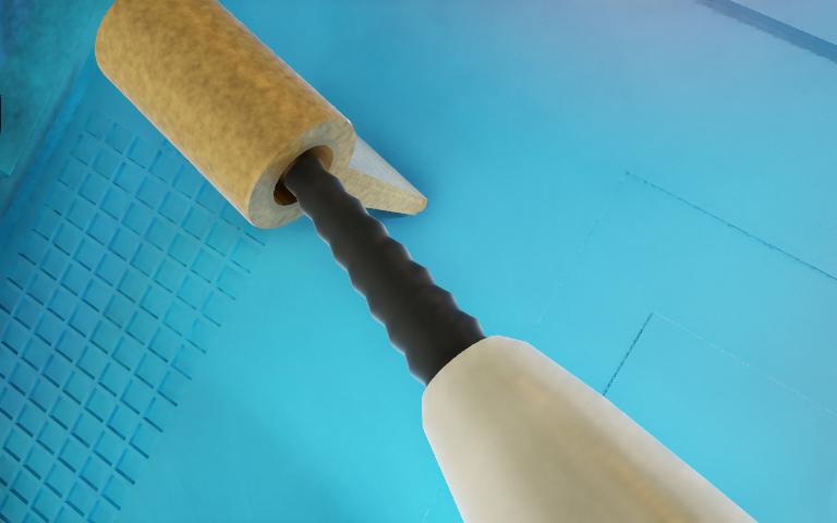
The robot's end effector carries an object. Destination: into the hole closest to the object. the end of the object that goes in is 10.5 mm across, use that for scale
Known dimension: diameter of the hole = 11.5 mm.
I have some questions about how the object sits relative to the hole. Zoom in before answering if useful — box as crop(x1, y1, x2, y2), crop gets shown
crop(170, 40, 490, 360)
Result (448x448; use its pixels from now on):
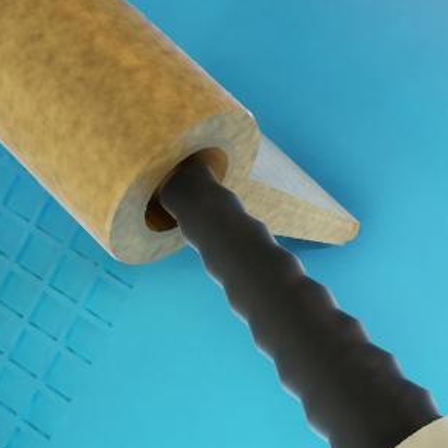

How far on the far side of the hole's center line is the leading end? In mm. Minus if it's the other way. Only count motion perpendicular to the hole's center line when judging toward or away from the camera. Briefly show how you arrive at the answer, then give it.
Leading end at (186, 186), hole at (187, 190)
Gap along the axis ≈ 1.1 mm
Pushed straight in, it lands at (179, 180)
Its miss has a component of 12.7 px closer to the camera
Scale that way ≈ 4.36 px/mm
Offset = 12.7 / 4.36 = 2.9 mm
Answer: -2.9

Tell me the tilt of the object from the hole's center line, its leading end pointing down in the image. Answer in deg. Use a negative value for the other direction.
-6

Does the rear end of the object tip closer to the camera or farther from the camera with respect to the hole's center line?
Closer
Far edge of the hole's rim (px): (204, 206)
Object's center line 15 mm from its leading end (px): (267, 287)
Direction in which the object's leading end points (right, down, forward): [-0.59, -0.70, 0.40]
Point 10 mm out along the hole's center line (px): (249, 250)
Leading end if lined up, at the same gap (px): (194, 196)
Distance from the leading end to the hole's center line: 2.9 mm
